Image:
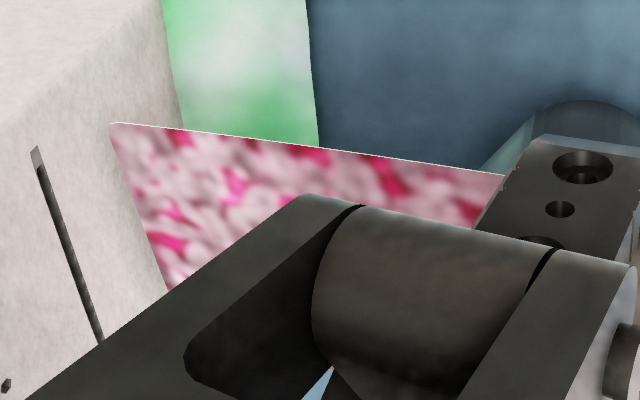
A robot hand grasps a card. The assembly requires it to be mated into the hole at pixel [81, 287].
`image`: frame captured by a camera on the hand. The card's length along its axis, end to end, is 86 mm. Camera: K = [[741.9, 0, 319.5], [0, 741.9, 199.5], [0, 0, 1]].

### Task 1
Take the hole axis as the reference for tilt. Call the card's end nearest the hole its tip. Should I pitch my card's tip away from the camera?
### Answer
No.
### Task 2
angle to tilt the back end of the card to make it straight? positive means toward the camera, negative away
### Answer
-10°
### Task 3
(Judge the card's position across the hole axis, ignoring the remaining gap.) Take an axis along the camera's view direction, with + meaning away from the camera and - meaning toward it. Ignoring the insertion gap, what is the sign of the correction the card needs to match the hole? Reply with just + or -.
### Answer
-
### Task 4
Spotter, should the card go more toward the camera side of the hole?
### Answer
Yes
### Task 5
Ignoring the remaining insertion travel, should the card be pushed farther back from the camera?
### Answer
No.
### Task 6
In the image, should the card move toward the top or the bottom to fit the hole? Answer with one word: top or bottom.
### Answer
bottom
